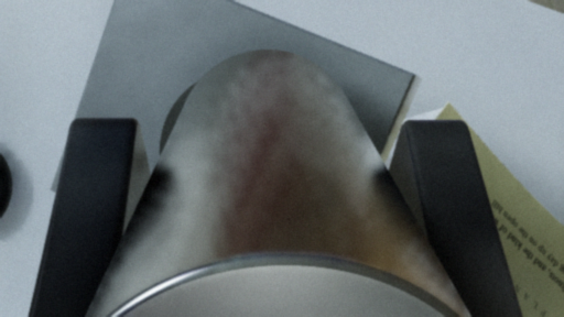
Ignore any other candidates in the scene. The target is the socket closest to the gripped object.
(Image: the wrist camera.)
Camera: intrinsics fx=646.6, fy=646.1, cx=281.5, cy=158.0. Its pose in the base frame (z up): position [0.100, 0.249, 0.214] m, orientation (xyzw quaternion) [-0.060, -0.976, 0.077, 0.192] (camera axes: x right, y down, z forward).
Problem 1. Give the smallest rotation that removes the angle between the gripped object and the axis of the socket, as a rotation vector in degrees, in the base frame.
[11, 12, -11]
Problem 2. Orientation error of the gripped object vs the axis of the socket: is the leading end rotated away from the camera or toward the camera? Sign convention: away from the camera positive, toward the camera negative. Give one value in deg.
+11
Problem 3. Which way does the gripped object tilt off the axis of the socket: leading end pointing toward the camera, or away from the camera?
away
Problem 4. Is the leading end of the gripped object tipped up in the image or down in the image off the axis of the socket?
up
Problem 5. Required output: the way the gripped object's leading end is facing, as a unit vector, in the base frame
[-0.36, -0.44, -0.82]
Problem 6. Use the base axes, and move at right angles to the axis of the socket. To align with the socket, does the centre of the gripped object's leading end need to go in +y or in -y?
+y
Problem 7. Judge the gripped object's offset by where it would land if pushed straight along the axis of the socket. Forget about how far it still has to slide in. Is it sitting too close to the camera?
Yes
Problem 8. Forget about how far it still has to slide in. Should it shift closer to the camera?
No
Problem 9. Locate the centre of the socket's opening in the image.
[238, 155]
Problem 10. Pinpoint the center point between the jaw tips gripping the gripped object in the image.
[268, 169]
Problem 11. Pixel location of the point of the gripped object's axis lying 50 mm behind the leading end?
[272, 271]
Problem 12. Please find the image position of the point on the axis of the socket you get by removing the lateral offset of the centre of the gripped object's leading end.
[219, 161]
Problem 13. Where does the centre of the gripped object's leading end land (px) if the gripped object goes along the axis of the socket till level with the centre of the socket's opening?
[282, 133]
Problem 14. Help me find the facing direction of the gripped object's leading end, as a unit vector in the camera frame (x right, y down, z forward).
[-0.03, -0.31, 0.95]
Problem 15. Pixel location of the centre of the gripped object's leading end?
[267, 137]
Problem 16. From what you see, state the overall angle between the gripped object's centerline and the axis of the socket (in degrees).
20°
